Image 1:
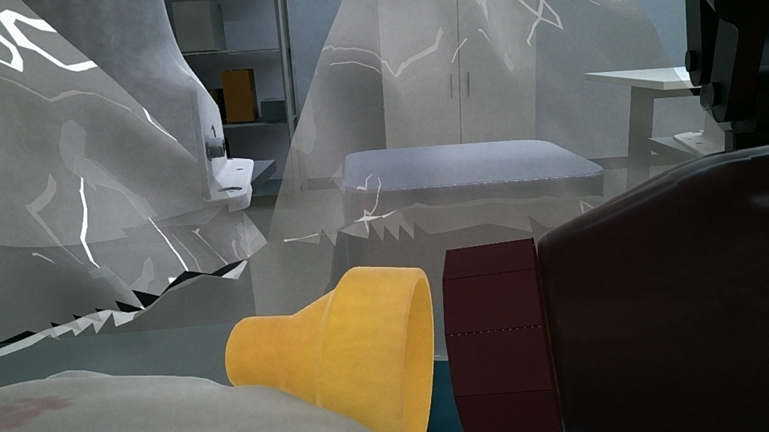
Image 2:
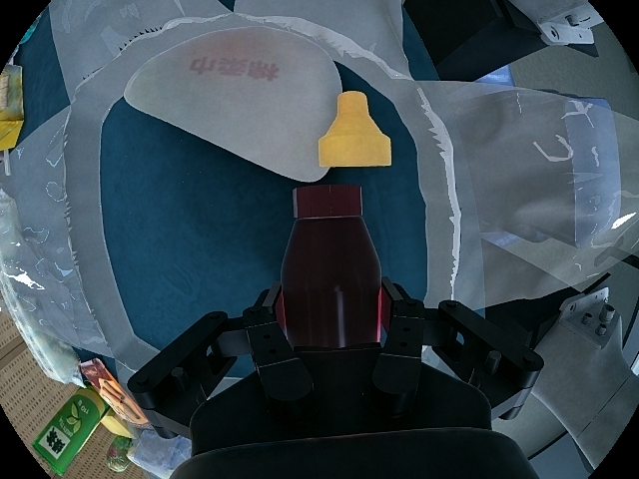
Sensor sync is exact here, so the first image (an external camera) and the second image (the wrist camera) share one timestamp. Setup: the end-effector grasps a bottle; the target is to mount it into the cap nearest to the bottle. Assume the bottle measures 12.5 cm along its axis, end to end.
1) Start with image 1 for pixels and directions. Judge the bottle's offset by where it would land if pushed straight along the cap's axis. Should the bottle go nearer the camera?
No

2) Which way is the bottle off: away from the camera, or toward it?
toward

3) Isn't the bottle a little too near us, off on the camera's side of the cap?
Yes

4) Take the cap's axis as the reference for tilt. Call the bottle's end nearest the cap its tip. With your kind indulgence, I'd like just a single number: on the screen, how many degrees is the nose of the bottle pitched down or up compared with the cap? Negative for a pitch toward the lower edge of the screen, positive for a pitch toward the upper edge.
-8°

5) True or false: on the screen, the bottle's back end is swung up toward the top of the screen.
True

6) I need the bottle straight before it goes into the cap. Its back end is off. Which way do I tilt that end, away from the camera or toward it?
Away from the camera.

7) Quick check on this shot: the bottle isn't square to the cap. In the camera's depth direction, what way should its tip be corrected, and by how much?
Toward the camera, 4°

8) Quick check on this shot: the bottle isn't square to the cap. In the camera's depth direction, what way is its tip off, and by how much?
Away from the camera, 4°

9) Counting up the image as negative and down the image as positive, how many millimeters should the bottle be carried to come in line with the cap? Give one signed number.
+4 mm
